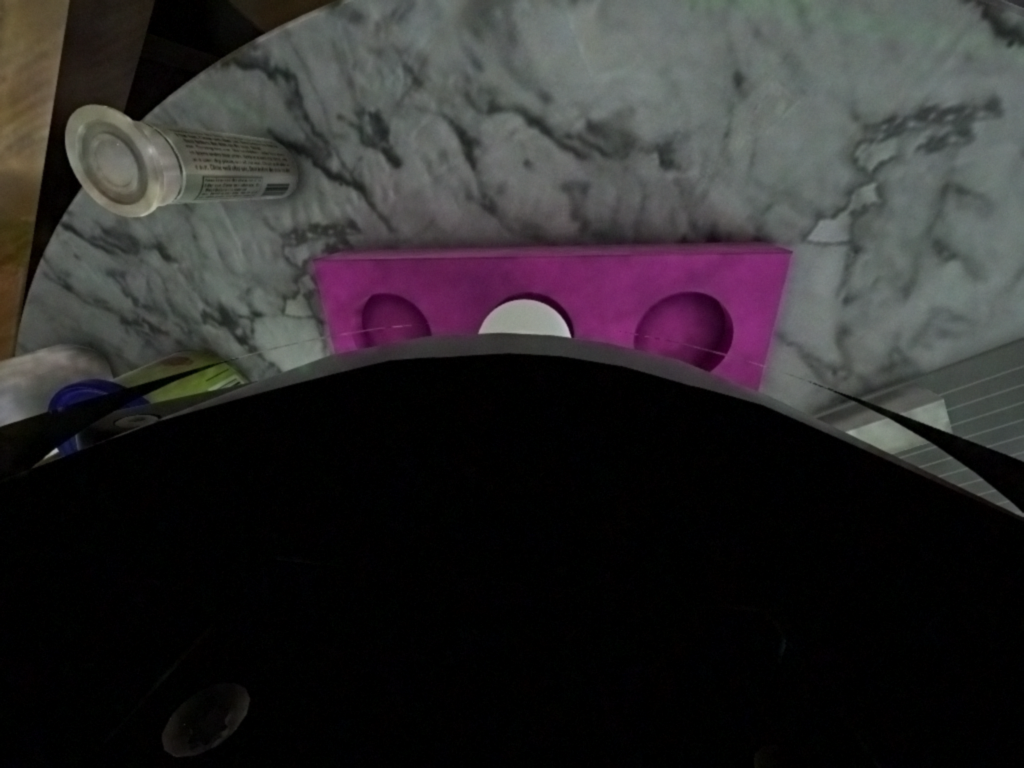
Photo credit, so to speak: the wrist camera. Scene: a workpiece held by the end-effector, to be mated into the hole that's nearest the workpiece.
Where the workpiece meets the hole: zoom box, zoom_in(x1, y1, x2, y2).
zoom_in(460, 240, 630, 410)
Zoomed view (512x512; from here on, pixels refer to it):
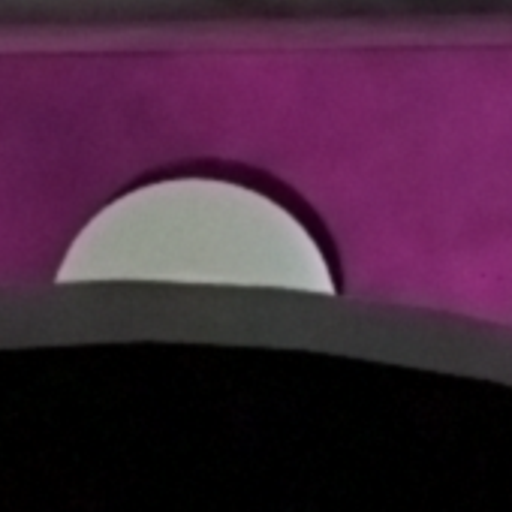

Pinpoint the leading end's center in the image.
(193,317)

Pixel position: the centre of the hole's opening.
(207,292)

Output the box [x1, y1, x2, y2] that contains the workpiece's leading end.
[53, 177, 334, 444]

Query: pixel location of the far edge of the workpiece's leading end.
(152,438)

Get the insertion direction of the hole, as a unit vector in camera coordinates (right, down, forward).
[0.15, -0.43, 0.89]

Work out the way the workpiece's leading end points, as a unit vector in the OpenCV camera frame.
[0.05, -0.44, 0.90]

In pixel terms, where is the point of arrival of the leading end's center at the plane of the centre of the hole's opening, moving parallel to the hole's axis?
(205,281)

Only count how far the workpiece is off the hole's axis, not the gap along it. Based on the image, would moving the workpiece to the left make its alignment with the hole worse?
Yes

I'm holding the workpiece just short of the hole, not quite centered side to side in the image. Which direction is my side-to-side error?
Leftward.

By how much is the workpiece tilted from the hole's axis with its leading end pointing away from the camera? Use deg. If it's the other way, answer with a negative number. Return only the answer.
2

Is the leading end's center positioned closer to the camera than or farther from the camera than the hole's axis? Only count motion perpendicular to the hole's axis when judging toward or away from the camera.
closer

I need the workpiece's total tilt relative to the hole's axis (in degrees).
6 degrees
